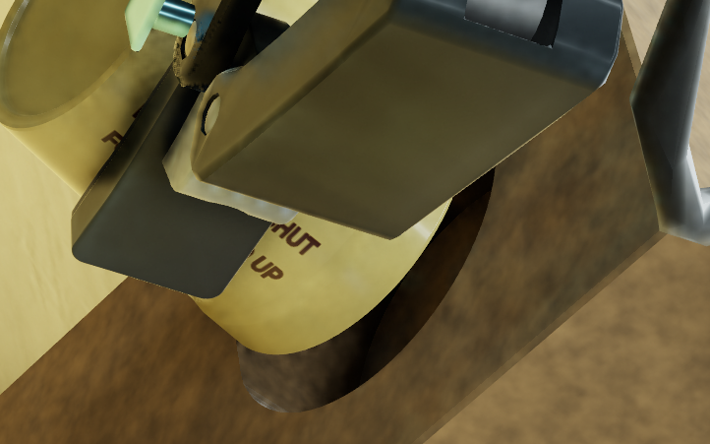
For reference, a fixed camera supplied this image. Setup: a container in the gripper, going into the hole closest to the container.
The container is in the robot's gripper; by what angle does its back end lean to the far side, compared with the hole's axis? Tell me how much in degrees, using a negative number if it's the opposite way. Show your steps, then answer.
Leading end at (343, 208)
50 mm back along its center line: (86, 20)
If it were straight, that would be at (72, 28)
The difference has a component of 7.3 px to the near side
At about 3.22 px/mm, that's 7.3 / 3.22 = 2.3 mm
Its back end leans asin(2.3 / 50) = 3° that way, so its leading end points to the far side
=> -3
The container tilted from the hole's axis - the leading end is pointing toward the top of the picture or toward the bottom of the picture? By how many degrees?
Down, 2°
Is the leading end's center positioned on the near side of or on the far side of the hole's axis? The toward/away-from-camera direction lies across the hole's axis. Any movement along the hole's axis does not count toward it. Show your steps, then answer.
Leading end at (343, 208), hole at (362, 246)
Gap along the axis ≈ 8.0 mm
Pushed straight in, it lands at (384, 236)
Its miss has a component of 13.0 px to the near side
Scale that way ≈ 3.65 px/mm
Offset = 13.0 / 3.65 = 3.6 mm
=> Near side
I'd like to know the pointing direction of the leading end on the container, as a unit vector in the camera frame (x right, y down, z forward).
[0.70, 0.51, 0.51]
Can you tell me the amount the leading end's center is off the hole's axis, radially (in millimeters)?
4.6 mm
